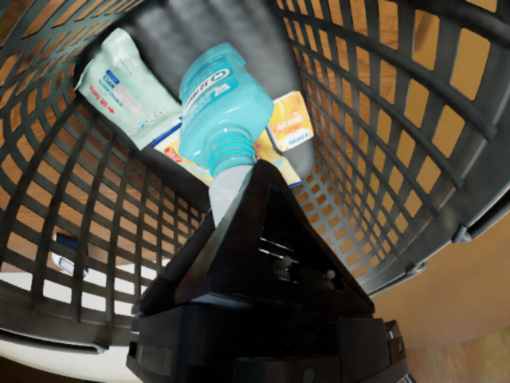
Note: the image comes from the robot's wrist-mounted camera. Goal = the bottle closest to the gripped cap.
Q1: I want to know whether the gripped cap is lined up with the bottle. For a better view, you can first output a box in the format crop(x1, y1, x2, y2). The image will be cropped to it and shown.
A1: crop(180, 110, 280, 210)
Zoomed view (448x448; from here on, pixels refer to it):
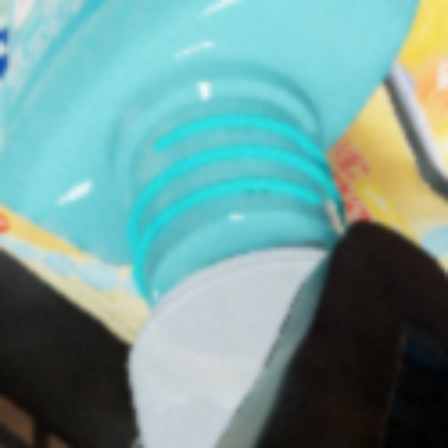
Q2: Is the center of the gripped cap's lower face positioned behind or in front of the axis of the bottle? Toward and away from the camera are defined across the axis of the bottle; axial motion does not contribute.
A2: Behind
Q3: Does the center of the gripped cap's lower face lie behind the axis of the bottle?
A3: Yes
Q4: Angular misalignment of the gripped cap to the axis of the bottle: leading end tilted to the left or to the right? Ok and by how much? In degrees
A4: Right, 1.1°
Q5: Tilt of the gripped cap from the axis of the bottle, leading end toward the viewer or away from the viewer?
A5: Toward
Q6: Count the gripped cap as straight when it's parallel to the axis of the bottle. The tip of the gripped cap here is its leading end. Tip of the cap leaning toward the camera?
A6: Yes
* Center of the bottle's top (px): (254, 295)
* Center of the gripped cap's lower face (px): (262, 326)
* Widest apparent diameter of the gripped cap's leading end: 241 px
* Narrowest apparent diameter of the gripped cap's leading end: 134 px
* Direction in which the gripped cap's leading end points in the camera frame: [-0.24, -0.83, 0.50]
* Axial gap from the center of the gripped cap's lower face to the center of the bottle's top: 3 mm
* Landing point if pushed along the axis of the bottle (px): (257, 308)
